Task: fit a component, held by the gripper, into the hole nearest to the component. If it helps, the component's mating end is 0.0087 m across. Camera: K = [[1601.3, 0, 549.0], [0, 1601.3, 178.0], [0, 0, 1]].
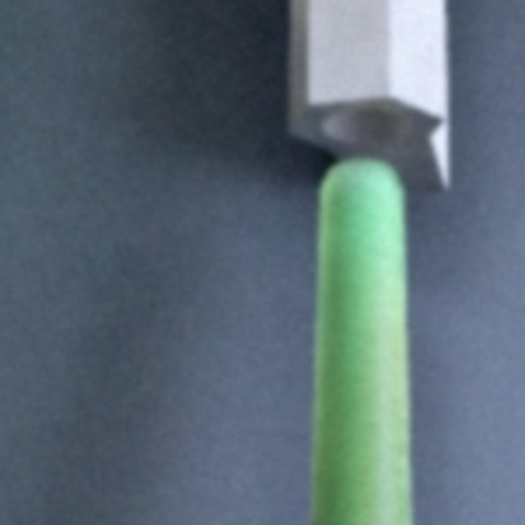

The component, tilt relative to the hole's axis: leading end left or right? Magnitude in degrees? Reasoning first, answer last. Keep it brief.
Leading end at (362, 171)
30 mm back along its center line: (361, 458)
If it were straight, that would be at (362, 474)
The difference has a component of 1.6 px left
At about 11.04 px/mm, that's 1.6 / 11.04 = 0.1 mm
Its tail end leans asin(0.1 / 30) = 0° that way
Answer: 0 degrees
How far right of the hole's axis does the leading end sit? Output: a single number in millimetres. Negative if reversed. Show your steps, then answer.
Leading end at (362, 171), hole at (367, 127)
Gap along the axis ≈ 6.1 mm
Pushed straight in, it lands at (362, 115)
Its miss has a component of 5.4 px left
Scale that way ≈ 9.92 px/mm
Offset = 5.4 / 9.92 = 0.5 mm
Answer: -0.5
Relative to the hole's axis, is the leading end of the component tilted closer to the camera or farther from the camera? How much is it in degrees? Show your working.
If it were straight, the component would be seen about 69° from end-on
It's seen about 59° from end-on
Its tail end leans 69 - 59 = 10° closer to the camera, so its leading end points farther from the camera
Answer: farther, 10 degrees
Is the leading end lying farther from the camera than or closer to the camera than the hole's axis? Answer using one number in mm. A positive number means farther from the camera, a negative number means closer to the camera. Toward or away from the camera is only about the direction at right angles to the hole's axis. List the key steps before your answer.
Leading end at (362, 171), hole at (367, 127)
Gap along the axis ≈ 6.1 mm
Pushed straight in, it lands at (362, 115)
Its miss has a component of 12.0 px closer to the camera
Scale that way ≈ 3.81 px/mm
Offset = 12.0 / 3.81 = 3.1 mm
Answer: -3.1
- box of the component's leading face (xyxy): [324, 152, 399, 190]
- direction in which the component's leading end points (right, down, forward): [-0.06, -0.86, 0.51]
